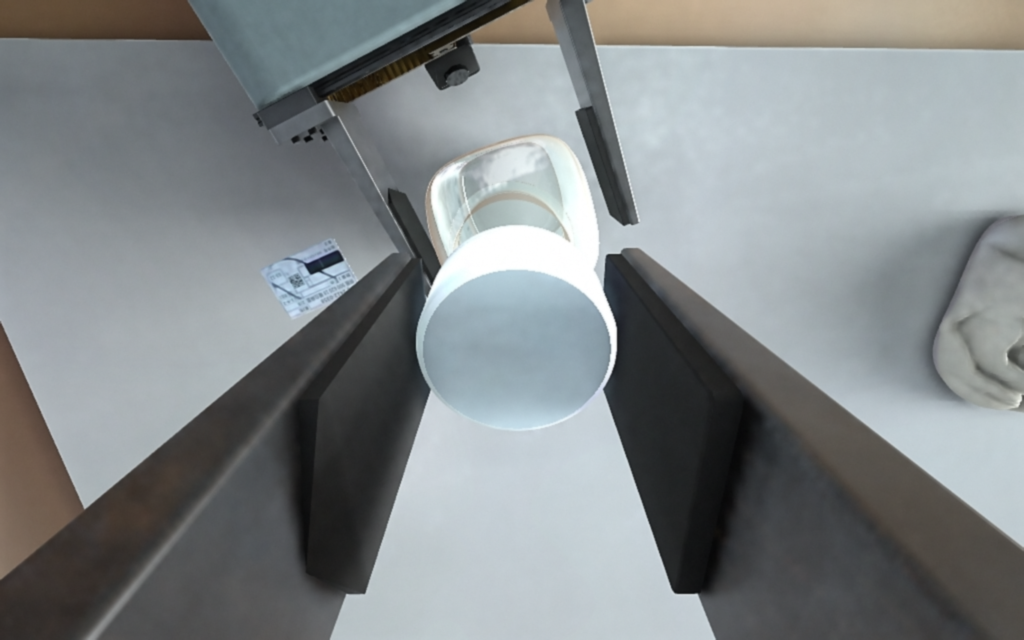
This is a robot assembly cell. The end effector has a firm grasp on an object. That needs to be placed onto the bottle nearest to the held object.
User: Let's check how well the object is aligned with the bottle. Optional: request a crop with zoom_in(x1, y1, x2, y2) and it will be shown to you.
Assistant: zoom_in(360, 110, 680, 430)
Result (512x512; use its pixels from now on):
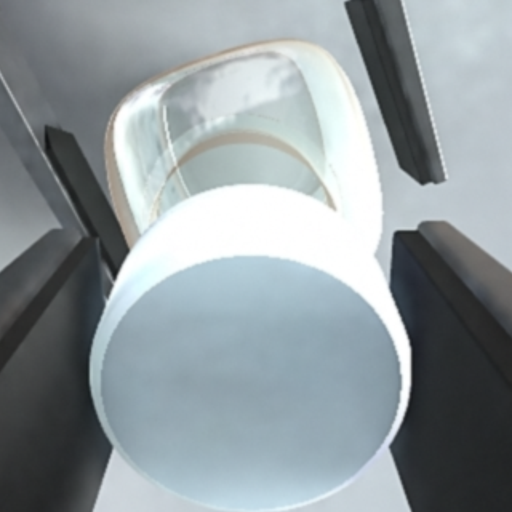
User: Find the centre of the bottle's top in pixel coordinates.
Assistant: (244, 243)
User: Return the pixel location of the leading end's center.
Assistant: (250, 315)
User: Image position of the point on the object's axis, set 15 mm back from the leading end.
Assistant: (250, 370)
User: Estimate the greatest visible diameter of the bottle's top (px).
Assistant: 195
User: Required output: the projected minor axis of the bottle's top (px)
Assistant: 189
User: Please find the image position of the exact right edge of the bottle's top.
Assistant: (342, 243)
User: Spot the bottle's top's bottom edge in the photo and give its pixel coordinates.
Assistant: (244, 334)
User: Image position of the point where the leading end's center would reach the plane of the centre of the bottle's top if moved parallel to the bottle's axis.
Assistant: (248, 270)
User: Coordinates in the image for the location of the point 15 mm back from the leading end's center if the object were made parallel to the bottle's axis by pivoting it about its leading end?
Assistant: (252, 356)
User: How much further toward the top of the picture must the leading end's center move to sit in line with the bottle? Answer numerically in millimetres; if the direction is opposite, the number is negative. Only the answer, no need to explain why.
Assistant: 4.7
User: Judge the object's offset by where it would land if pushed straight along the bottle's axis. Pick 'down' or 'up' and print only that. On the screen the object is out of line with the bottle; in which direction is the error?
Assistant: down
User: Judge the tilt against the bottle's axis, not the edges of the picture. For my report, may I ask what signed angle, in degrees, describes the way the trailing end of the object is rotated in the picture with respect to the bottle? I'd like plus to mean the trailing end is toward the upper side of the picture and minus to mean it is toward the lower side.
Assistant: -7°
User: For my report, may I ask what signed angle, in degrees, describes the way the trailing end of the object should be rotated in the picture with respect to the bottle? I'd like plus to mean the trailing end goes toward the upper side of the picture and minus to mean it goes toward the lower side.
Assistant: +7°
